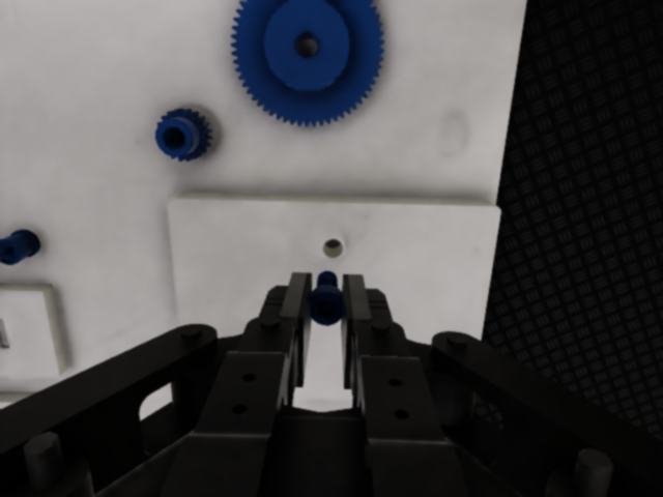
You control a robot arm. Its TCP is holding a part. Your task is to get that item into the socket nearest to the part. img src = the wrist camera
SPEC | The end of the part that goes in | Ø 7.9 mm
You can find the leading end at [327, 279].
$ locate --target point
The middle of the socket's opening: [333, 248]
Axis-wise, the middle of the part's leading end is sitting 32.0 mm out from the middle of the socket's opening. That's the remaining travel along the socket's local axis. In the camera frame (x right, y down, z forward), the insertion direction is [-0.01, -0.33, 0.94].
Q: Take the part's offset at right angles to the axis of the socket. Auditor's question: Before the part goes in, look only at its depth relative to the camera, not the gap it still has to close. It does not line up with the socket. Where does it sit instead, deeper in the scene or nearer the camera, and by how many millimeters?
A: Deeper in the scene, 1.8 mm
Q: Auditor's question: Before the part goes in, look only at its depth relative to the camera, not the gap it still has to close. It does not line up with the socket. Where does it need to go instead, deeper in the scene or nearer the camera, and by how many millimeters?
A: Nearer the camera, 1.8 mm
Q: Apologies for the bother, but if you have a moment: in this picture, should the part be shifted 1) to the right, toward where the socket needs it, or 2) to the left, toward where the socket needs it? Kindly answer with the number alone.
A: 1
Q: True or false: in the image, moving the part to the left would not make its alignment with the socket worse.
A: False
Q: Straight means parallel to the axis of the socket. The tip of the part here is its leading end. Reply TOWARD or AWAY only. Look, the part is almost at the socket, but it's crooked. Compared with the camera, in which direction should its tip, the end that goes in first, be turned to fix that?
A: TOWARD
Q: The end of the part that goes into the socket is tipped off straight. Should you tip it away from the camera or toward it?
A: toward
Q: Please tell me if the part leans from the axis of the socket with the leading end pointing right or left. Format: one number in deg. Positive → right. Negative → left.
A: 0
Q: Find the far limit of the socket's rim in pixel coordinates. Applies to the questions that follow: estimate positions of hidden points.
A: [333, 257]
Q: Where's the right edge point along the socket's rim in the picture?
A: [342, 248]
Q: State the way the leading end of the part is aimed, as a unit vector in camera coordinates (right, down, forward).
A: [0.00, -0.29, 0.96]
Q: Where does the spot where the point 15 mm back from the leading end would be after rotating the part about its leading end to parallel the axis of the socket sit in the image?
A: [327, 296]
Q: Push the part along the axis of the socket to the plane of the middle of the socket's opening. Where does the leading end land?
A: [327, 252]
